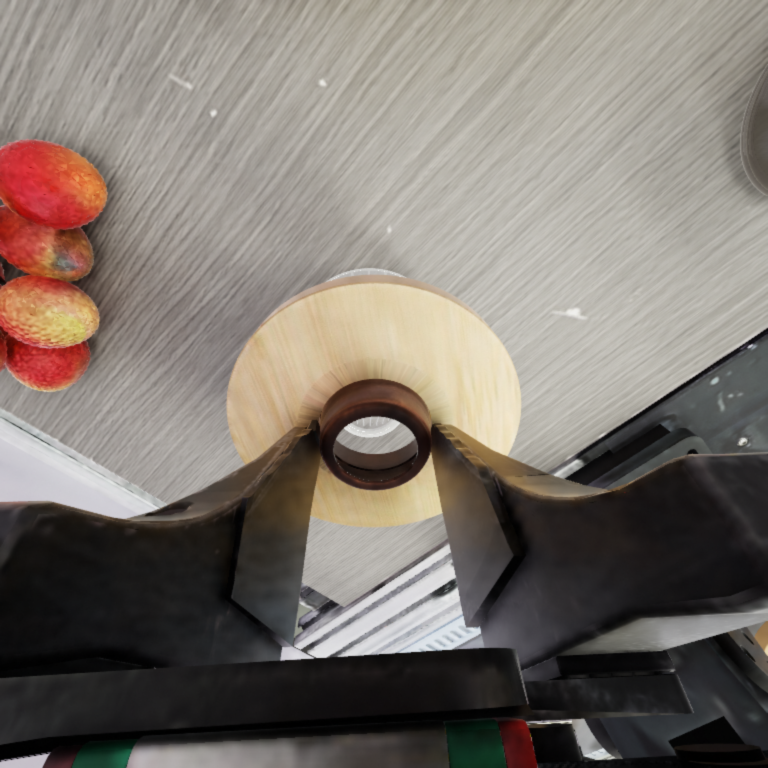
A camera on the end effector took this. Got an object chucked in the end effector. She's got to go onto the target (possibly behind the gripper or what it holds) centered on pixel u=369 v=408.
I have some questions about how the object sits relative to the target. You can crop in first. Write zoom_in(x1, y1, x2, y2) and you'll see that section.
zoom_in(50, 100, 510, 560)
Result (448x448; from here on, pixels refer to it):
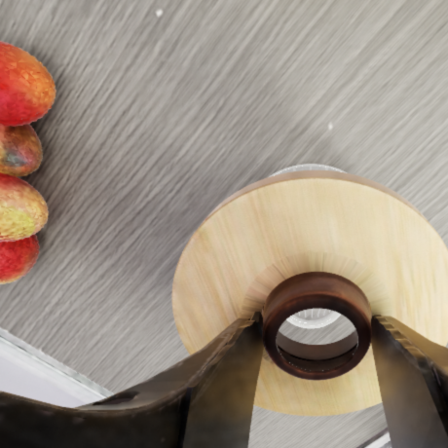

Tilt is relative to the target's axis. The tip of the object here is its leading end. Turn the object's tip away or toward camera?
away

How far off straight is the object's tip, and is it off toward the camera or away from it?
2°, toward the camera
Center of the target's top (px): (311, 299)
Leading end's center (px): (316, 304)
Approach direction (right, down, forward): [-0.03, -0.45, 0.89]
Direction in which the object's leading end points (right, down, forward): [-0.03, -0.48, 0.88]
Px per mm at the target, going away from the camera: 1.9
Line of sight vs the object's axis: 33 degrees
